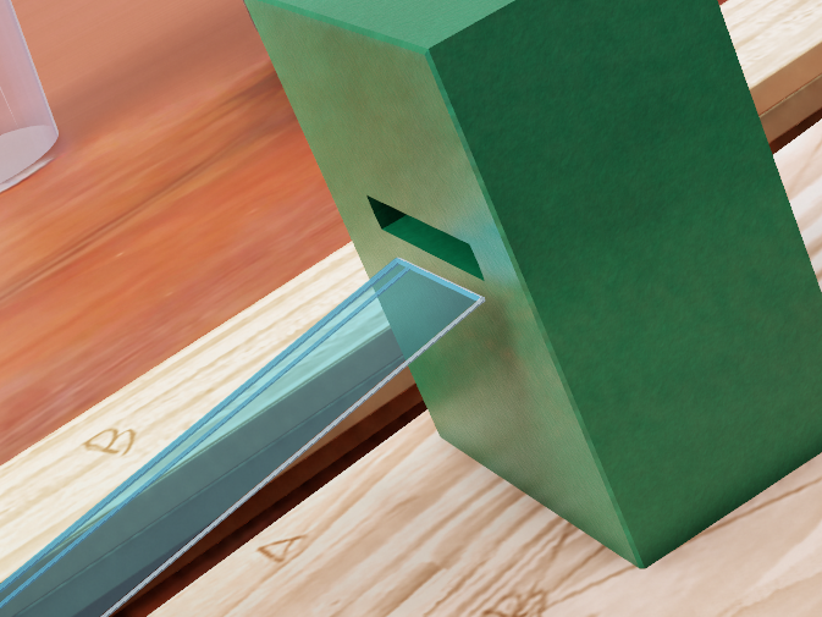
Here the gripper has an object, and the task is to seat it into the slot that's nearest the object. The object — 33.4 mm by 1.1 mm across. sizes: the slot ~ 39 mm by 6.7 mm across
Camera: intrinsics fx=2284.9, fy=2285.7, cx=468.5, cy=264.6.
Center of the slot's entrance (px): (423, 236)
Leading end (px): (441, 276)
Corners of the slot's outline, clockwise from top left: (365, 194), (470, 244), (485, 281), (380, 229)
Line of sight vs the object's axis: 78.2 degrees
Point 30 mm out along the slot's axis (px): (262, 330)
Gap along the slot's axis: 2.5 mm
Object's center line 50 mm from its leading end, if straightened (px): (164, 441)
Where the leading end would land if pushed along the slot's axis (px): (454, 269)
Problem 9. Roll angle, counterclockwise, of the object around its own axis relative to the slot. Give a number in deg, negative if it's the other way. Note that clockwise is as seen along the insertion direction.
2.9
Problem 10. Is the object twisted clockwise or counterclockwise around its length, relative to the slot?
Counterclockwise
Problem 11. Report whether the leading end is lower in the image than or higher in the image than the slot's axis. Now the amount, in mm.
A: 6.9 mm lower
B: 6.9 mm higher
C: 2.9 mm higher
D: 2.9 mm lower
A
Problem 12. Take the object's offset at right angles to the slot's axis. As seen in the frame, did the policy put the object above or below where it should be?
Below
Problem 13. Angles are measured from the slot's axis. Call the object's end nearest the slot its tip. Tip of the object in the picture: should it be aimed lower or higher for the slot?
lower
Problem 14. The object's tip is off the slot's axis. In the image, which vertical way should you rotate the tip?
Down
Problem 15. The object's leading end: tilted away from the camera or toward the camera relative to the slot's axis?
Toward
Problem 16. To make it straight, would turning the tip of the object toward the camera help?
No
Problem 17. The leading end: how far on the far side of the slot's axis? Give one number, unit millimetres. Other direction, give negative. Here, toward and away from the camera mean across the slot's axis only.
-5.5
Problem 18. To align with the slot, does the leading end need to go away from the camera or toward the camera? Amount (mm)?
Away, 5.5 mm
